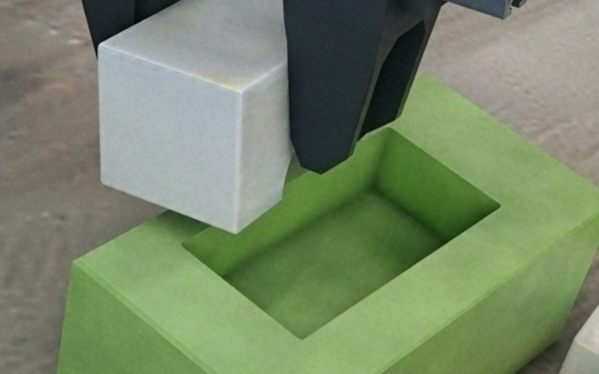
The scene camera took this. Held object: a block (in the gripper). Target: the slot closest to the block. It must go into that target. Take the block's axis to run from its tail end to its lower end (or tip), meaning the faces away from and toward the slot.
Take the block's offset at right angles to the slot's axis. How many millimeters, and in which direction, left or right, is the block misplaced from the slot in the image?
20.8 mm, left
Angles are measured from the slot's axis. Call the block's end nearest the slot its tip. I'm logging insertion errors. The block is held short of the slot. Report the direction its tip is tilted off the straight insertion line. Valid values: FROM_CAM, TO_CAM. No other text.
TO_CAM
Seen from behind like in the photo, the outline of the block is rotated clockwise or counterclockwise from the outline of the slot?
counterclockwise
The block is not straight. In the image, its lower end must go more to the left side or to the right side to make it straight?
left
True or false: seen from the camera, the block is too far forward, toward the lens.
False
